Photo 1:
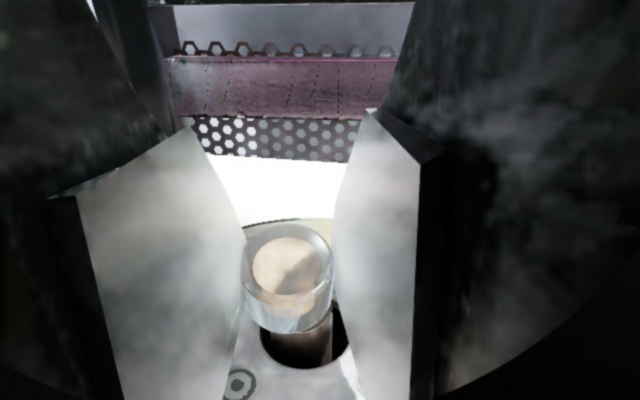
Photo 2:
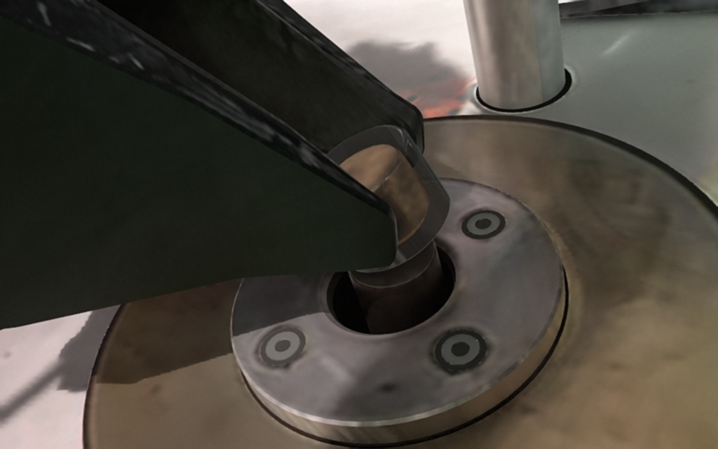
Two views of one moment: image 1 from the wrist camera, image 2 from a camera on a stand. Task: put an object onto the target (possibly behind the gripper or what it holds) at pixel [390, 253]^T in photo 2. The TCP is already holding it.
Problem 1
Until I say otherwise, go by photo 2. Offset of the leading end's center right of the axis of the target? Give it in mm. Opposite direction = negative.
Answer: 2.7
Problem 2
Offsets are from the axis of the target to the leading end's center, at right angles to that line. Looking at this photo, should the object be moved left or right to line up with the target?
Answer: It should be moved left.
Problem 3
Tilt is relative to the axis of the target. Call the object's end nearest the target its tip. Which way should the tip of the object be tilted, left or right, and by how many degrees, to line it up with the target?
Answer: Left, 17 degrees
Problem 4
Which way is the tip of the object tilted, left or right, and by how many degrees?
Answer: Right, 17 degrees
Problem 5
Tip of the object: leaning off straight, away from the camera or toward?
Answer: Toward
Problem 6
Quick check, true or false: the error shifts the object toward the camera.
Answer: False
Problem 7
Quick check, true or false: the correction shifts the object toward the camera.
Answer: True
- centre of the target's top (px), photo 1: (300, 307)
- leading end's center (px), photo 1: (288, 292)
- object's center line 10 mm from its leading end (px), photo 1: (287, 273)
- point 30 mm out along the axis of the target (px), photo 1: (295, 218)
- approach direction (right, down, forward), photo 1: [0.01, 0.87, 0.49]
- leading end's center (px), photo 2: (396, 227)
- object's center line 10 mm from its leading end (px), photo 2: (370, 192)
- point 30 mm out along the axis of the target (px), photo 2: (351, 130)
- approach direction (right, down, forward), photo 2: [0.25, 0.75, 0.62]
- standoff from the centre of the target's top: 4.3 mm
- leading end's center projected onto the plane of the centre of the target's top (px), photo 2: (401, 242)
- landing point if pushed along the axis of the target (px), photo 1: (289, 303)
